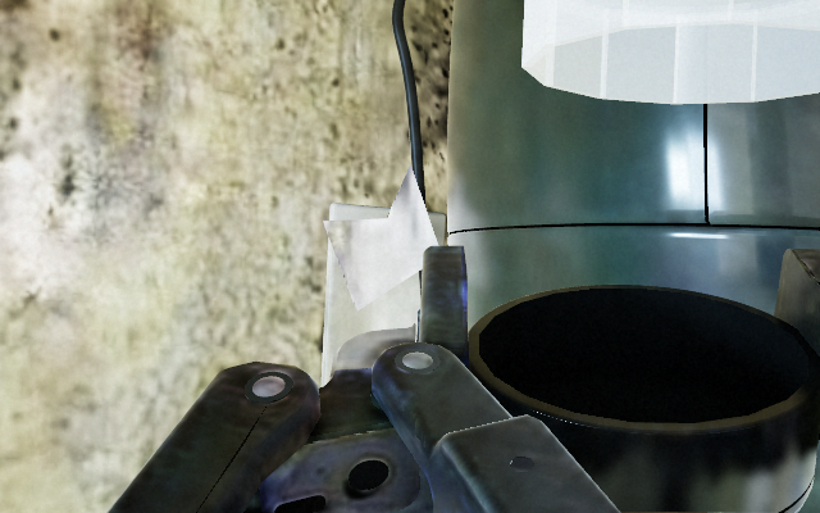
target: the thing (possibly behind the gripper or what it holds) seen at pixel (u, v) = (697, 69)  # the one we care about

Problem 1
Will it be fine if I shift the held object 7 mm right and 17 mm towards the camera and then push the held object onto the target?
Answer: Not yet. Swing the held object's rear end 21° towards the camera, pivoting on its leading end. Then make that move, and slide it straight on.
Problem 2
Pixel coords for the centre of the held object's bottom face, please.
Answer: (637, 345)
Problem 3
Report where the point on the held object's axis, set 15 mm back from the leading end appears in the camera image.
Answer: (633, 429)
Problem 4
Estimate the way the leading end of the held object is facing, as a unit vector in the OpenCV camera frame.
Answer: [-0.03, -0.95, -0.33]
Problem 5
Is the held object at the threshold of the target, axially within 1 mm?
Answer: no
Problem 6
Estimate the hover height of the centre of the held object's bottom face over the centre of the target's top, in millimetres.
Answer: 40 mm
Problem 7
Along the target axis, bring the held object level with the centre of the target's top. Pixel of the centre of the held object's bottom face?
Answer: (648, 94)
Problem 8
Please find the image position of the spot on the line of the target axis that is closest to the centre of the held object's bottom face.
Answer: (686, 353)
